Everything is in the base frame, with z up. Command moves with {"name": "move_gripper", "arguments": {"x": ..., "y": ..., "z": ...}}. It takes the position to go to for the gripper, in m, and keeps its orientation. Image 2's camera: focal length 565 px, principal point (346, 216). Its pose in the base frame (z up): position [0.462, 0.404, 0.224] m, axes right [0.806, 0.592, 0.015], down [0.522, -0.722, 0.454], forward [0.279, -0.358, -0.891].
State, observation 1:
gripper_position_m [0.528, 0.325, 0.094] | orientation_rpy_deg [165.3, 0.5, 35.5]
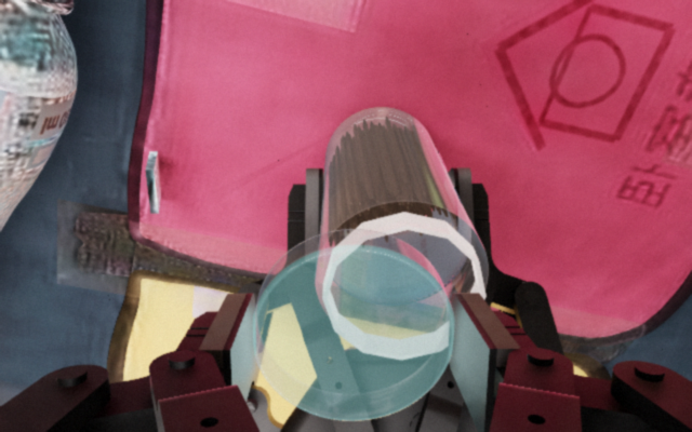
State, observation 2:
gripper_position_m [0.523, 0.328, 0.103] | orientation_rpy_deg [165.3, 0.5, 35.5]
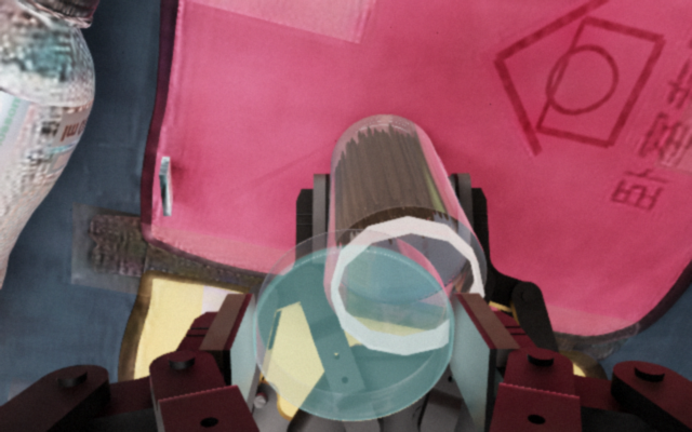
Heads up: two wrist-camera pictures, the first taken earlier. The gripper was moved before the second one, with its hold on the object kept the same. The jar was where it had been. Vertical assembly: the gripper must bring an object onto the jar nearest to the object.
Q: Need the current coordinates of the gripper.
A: [0.523, 0.328, 0.103]

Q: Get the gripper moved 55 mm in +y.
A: {"name": "move_gripper", "arguments": {"x": 0.523, "y": 0.383, "z": 0.103}}
